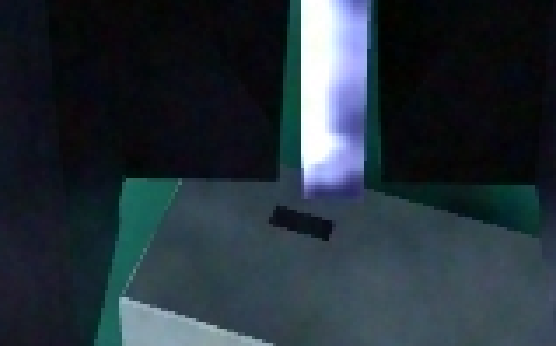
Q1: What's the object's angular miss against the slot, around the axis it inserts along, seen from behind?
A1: 16 degrees counterclockwise
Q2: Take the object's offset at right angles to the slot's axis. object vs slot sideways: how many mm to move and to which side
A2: 3 mm, left
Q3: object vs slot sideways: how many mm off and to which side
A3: 3 mm, right
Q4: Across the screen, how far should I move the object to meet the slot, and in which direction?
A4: 3 mm to the left
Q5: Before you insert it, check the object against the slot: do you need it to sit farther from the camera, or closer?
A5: Farther
